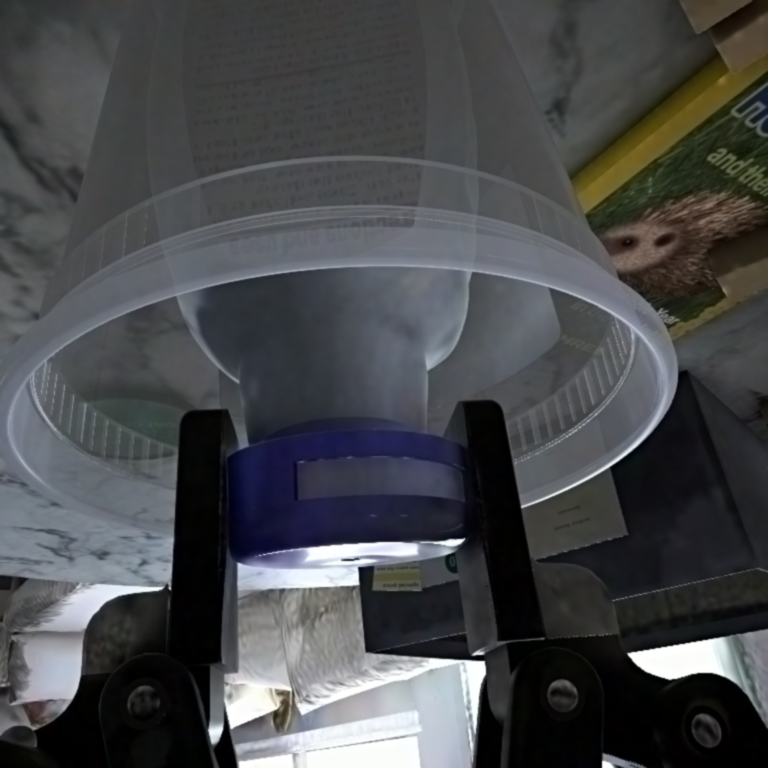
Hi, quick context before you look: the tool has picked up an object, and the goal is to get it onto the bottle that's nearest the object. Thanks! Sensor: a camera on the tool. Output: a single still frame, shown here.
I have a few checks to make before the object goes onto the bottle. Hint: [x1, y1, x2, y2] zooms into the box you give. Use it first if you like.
[140, 310, 510, 680]
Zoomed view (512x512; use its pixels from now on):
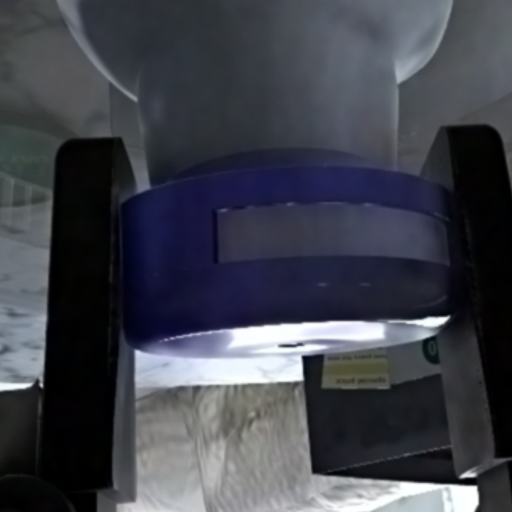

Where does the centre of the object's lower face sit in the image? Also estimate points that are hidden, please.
[285, 211]

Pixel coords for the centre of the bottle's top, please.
[276, 200]

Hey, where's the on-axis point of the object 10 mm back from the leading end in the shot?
[289, 295]

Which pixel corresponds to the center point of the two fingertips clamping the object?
[279, 150]

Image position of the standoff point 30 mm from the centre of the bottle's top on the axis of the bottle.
[294, 449]

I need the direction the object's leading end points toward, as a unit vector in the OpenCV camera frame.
[-0.06, -0.94, 0.33]

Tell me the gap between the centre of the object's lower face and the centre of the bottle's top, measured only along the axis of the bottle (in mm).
4

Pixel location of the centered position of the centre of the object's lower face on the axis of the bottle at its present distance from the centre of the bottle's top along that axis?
[278, 227]

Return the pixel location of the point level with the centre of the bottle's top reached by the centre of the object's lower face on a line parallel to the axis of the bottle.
[282, 184]

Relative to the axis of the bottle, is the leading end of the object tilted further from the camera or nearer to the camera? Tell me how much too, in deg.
9° nearer

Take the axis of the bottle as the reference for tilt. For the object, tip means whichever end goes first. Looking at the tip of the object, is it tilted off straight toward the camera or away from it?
Toward

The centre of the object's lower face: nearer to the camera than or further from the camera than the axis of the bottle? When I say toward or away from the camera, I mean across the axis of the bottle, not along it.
nearer

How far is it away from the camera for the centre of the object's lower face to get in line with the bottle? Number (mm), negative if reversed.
+5

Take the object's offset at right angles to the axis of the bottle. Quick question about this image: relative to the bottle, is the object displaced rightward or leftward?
It's displaced rightward.

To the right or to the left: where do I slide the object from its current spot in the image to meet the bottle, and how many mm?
To the left, 1 mm
